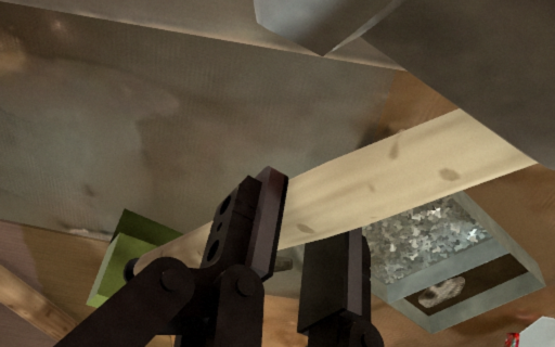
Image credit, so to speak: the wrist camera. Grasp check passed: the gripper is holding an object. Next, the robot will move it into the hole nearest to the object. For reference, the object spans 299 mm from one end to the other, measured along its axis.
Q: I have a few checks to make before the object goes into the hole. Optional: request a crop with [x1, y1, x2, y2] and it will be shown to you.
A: [70, 237, 180, 347]
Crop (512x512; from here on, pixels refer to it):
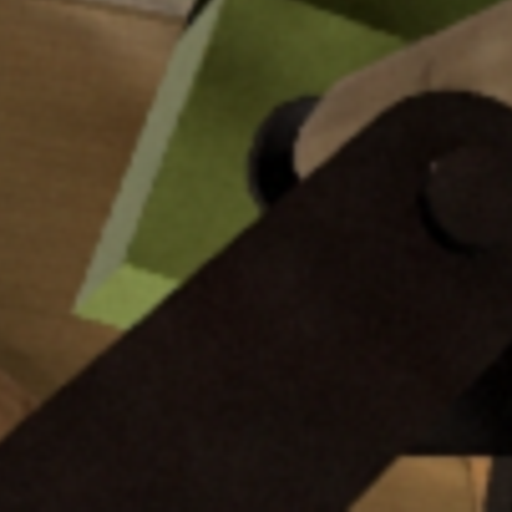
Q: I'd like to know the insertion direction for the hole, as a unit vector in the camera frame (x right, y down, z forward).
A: [-0.48, 0.37, 0.80]
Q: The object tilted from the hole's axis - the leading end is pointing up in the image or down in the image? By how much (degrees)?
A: 7 deg up
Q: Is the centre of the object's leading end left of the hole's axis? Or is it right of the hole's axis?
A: left
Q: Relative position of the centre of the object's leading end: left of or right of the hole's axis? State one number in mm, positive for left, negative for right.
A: 1.8
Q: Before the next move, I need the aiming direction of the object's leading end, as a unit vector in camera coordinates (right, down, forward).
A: [-0.47, 0.26, 0.84]
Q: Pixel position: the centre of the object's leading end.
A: (352, 157)
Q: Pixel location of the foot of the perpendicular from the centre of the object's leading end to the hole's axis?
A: (366, 149)
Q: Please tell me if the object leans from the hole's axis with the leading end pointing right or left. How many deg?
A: 0 deg
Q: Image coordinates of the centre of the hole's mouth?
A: (337, 172)
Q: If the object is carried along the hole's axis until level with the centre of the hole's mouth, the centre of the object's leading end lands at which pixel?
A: (324, 179)
